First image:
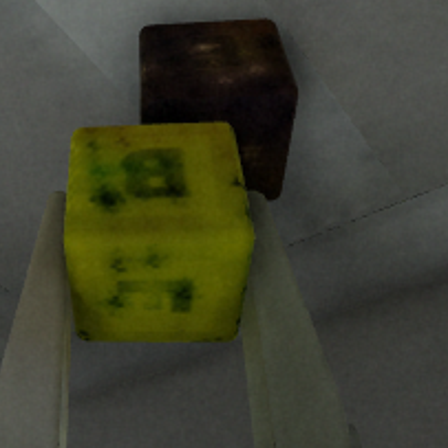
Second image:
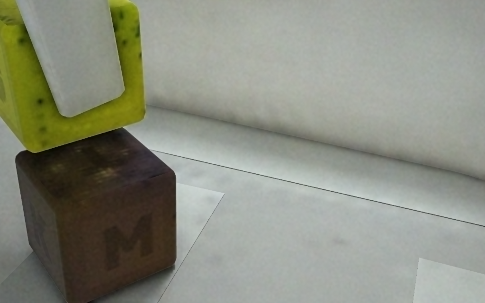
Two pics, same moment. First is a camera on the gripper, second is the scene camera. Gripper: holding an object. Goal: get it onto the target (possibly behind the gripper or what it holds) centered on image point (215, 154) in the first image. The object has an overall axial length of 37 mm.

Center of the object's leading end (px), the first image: [150, 177]
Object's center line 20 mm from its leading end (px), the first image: [153, 238]
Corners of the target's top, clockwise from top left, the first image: [144, 98], [299, 92], [279, 203], [145, 206]
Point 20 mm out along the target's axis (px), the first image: [224, 209]
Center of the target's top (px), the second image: [94, 160]
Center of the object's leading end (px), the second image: [68, 114]
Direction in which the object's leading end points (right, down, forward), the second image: [-0.03, 0.85, 0.52]
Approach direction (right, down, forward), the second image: [-0.05, 0.87, 0.50]
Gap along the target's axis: 8.0 mm
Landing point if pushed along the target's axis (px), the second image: [70, 137]
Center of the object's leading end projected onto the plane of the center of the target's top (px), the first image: [149, 157]

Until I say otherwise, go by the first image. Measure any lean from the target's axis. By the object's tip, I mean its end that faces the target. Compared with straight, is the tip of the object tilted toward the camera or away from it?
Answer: The tip is tilted 2.3° toward the camera.

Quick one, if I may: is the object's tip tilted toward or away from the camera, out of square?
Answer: Toward

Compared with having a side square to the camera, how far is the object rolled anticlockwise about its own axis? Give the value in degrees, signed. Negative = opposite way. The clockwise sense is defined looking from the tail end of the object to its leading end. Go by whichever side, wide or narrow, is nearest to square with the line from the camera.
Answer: -2.6

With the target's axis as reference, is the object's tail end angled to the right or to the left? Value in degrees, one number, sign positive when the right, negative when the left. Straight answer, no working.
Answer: 0.1

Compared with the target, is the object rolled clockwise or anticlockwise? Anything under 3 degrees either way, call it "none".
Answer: none

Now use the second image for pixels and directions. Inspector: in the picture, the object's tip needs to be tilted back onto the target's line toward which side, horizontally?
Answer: Left

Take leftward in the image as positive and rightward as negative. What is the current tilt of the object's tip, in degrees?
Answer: -2.0°

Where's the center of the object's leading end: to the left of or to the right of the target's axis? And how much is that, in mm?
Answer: 6.1 mm left

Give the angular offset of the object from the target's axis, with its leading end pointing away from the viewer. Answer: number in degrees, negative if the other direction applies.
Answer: 1.1
